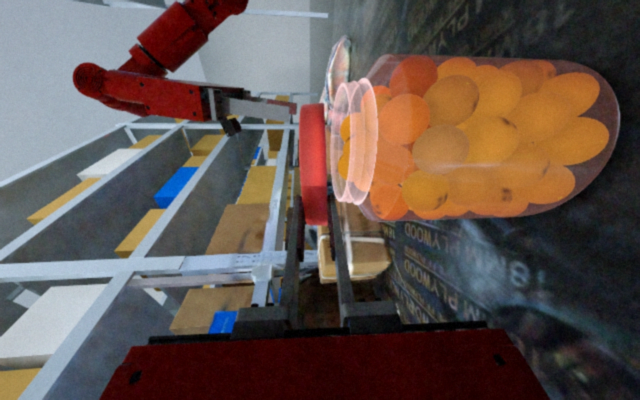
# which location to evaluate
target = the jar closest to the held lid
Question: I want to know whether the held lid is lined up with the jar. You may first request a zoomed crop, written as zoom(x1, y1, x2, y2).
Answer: zoom(180, 0, 490, 310)
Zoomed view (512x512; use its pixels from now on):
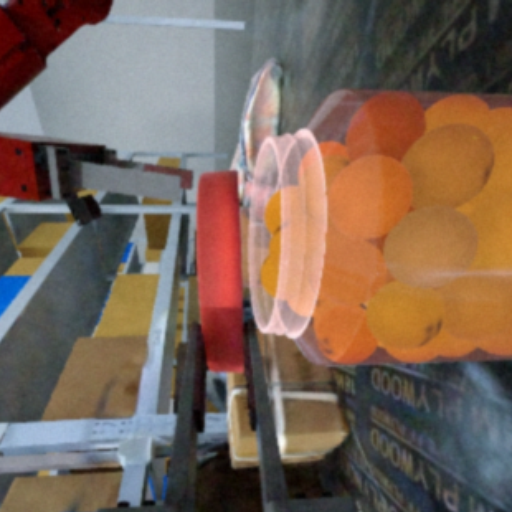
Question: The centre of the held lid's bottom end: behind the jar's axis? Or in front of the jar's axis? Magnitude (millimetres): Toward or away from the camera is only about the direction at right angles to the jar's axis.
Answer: Hard to tell from this view: somewhere between 12.0 mm in front and 13.0 mm behind. A closer look or another angle would help.
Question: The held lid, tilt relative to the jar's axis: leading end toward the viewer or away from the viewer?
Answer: Toward
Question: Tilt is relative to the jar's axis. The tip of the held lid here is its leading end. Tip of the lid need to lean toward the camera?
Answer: No
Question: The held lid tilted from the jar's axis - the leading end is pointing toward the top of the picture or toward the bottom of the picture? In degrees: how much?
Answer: 2° up
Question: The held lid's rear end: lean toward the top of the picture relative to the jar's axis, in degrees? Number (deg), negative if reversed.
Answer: -2
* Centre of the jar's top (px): (260, 242)
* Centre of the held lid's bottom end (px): (239, 276)
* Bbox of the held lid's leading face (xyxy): [236, 170, 243, 371]
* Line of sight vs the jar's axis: 80°
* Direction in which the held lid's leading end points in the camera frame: [1.00, -0.03, -0.01]
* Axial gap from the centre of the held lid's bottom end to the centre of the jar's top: 15.0 mm
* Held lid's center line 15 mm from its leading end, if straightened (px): (217, 276)
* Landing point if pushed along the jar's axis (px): (262, 276)
